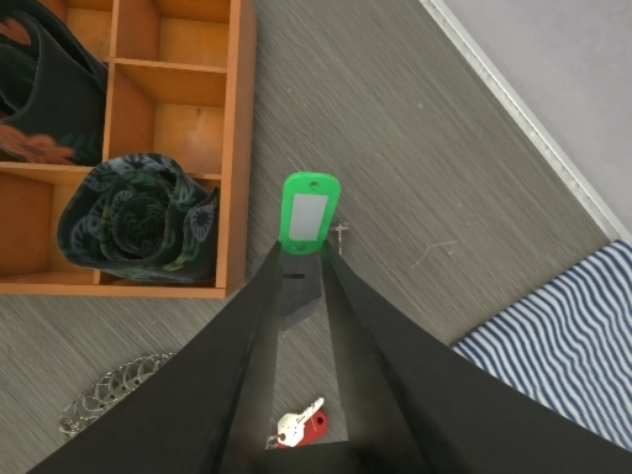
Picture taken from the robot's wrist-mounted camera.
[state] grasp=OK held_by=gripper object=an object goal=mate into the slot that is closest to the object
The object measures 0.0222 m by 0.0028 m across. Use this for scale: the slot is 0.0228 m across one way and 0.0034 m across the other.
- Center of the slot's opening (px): (286, 276)
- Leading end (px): (299, 253)
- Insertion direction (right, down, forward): [-0.16, 0.61, 0.78]
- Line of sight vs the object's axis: 35 deg
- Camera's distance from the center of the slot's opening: 13.8 cm
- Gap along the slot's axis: 26 mm
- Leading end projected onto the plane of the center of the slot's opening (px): (295, 276)
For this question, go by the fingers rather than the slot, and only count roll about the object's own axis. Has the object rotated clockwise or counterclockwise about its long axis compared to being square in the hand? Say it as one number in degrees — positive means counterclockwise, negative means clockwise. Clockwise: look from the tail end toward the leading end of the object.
+2
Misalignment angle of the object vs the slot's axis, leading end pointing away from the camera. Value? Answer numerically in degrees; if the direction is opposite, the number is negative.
-2
